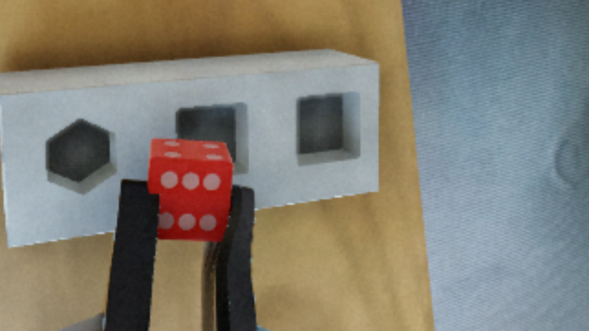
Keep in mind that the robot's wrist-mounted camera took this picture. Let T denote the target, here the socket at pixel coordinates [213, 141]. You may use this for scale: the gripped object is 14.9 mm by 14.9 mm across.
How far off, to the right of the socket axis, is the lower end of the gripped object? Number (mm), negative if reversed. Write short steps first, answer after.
Leading end at (185,175), socket at (213,141)
Gap along the axis ≈ 16.3 mm
Pushed straight in, it lands at (166,154)
Its miss has a component of 47.6 px to the left
Scale that way ≈ 4.39 px/mm
Offset = 47.6 / 4.39 = 10.8 mm
So: -10.8

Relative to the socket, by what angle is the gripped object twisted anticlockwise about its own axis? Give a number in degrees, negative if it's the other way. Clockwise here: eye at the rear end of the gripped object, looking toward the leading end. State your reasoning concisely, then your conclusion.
Across its leading end, its midline runs from (147,173) to (223,177)
Matched to the socket, that would run from (147,178) to (223,173)
So it's rolled about 7° clockwise
So: -7

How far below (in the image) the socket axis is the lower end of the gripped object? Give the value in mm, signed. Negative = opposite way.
1.8

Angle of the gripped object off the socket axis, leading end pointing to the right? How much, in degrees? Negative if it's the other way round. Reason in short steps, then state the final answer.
Leading end at (185,175)
10 mm back along its center line: (187,192)
If it were straight, that would be at (199,191)
The difference has a component of 11.9 px to the left
At about 5.27 px/mm, that's 11.9 / 5.27 = 2.3 mm
Its rear end leans asin(2.3 / 10) = 13° that way, so its leading end points to the right
So: 13
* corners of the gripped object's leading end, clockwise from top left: (150,136), (226,141), (219,213), (144,210)
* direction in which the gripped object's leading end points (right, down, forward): [-0.13, -0.12, 0.98]
